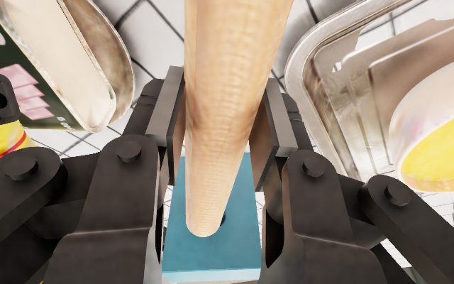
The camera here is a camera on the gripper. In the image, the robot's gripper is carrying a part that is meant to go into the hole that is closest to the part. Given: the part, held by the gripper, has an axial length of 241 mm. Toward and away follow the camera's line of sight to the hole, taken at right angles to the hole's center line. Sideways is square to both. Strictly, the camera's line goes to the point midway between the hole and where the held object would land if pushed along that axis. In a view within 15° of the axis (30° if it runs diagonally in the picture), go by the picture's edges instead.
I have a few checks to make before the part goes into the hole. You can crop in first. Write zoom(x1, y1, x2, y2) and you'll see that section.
zoom(100, 134, 250, 284)
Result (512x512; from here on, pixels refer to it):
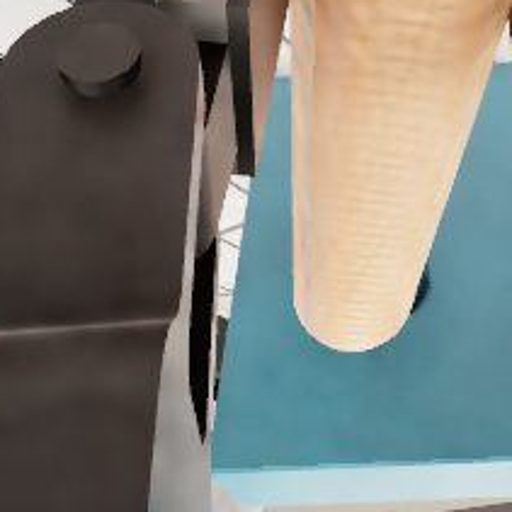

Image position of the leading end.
(353, 295)

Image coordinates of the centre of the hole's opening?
(378, 276)

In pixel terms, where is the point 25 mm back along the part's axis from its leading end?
(361, 248)

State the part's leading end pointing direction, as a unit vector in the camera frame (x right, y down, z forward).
[-0.14, 0.63, 0.77]

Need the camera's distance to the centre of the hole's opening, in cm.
21.3 cm

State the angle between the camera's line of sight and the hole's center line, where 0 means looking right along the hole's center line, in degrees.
25

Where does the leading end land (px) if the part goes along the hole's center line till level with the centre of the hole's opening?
(369, 337)

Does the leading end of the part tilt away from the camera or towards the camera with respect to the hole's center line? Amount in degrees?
6 degrees away

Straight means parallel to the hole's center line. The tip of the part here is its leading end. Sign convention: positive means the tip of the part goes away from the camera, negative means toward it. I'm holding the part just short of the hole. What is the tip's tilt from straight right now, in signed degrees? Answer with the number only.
6

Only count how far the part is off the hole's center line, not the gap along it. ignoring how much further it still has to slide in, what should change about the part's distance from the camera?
make it farther

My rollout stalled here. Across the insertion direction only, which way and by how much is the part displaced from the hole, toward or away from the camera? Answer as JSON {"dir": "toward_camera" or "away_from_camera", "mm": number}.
{"dir": "toward_camera", "mm": 14.0}

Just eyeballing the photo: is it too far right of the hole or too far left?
It's too far left.

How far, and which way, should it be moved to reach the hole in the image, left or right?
7.0 mm right
